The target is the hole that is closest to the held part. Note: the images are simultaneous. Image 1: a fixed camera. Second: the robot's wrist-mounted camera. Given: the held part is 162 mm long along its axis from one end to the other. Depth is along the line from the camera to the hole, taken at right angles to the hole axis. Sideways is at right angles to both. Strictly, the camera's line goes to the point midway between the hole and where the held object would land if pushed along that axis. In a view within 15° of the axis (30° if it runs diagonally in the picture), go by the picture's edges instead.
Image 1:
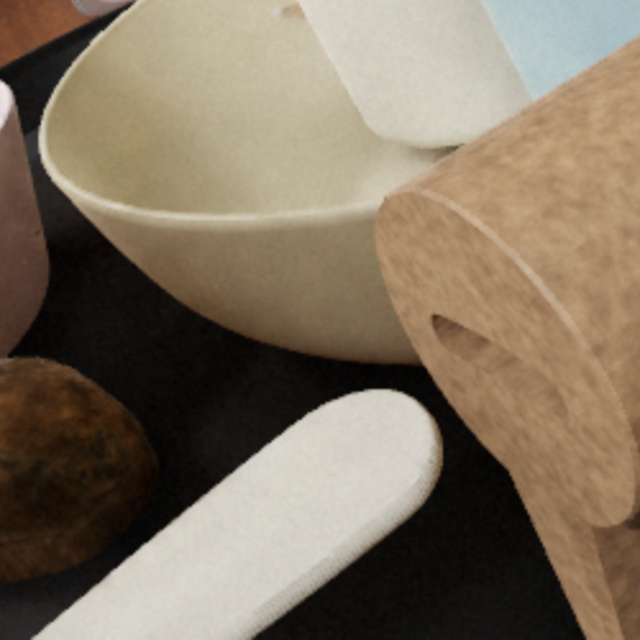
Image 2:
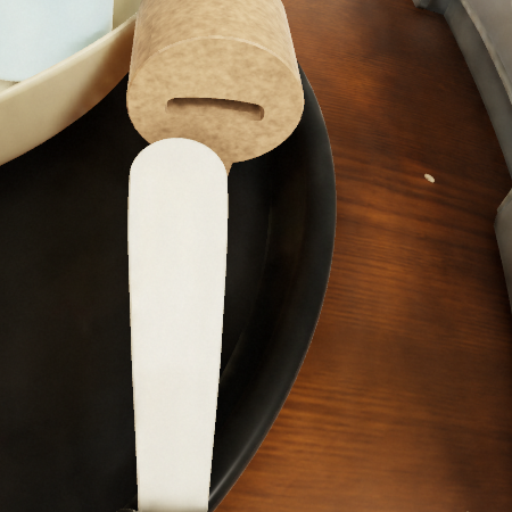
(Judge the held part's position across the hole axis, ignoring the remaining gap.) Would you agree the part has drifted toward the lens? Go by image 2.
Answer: No

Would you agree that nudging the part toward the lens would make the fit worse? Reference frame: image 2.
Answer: No

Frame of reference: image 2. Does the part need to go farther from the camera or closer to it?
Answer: Closer to the camera, by 4.9 mm.

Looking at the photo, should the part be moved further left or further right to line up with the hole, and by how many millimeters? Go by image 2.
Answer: Further right, 8.6 mm

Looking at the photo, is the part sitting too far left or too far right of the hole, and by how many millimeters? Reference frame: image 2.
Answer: Too far left, 8.6 mm

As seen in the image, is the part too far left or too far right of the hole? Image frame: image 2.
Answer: Too far left

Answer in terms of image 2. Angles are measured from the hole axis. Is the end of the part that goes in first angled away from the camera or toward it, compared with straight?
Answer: toward

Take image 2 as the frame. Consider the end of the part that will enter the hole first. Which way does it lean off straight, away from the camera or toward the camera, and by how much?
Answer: Toward the camera, 6°
